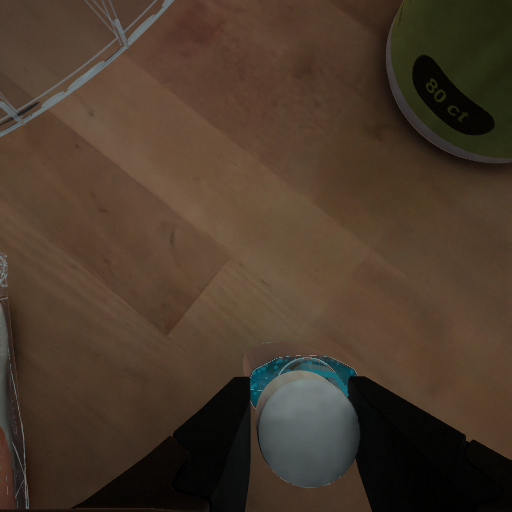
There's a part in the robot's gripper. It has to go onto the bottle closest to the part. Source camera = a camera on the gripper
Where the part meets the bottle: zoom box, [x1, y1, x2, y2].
[230, 330, 410, 510]
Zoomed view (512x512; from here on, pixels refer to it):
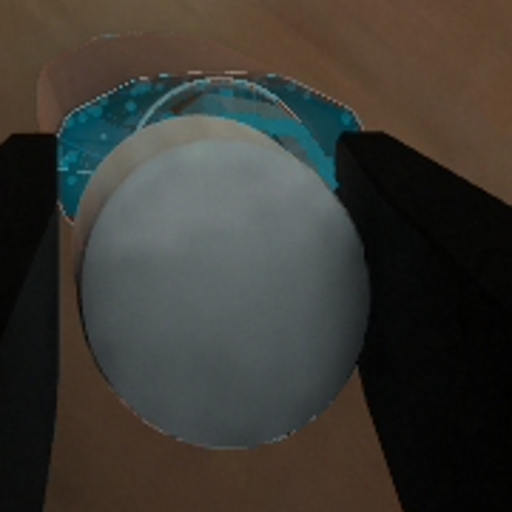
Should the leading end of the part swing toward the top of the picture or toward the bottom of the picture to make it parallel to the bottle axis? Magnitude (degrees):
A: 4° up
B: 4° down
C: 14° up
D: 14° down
A
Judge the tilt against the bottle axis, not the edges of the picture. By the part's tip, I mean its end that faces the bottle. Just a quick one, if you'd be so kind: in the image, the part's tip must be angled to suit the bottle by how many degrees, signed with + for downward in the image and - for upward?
-4°
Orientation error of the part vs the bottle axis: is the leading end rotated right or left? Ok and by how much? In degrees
3° right
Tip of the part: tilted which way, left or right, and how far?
3° to the right
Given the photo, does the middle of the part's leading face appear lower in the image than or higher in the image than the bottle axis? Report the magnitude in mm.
2.8 mm lower
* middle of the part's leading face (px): (200, 248)
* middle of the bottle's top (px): (252, 206)
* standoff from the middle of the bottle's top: 3.7 mm
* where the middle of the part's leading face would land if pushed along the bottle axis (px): (194, 238)
